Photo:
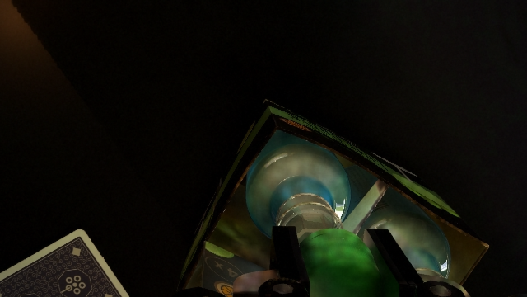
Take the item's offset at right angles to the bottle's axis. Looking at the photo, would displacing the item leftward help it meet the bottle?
Yes

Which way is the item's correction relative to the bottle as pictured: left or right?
Left

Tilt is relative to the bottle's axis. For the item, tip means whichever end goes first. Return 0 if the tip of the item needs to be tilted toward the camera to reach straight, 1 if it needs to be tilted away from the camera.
1
